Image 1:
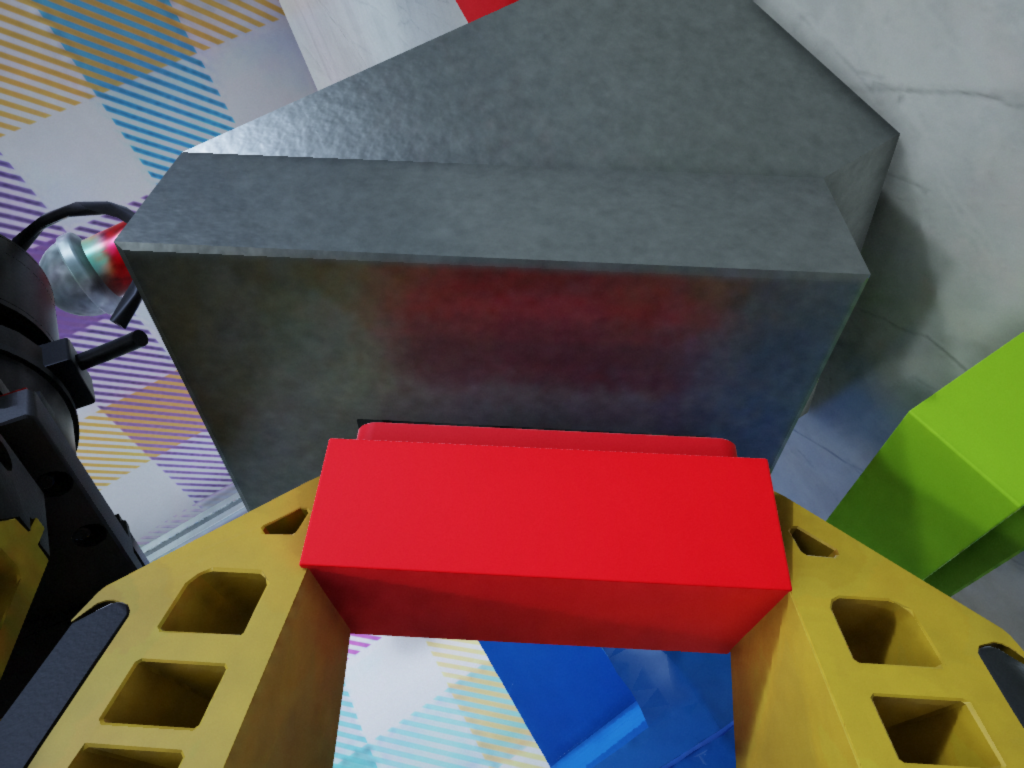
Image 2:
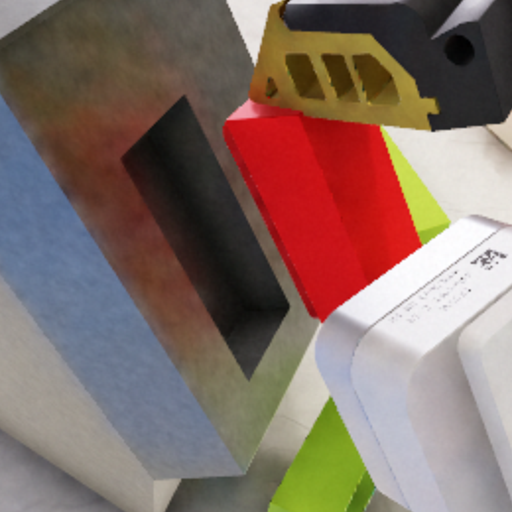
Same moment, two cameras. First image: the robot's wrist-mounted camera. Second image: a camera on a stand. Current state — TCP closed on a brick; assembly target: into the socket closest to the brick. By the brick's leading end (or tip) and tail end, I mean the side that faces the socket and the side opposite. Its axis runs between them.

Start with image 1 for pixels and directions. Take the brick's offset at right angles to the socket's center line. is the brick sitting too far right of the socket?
yes
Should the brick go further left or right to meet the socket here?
left
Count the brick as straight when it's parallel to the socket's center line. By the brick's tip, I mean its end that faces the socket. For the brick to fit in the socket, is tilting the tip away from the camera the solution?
Yes
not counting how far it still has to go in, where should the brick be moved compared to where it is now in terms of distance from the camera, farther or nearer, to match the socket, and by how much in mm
farther, 19.5 mm
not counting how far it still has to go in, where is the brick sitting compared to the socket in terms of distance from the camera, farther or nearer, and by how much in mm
nearer, 19.5 mm
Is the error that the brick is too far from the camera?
No
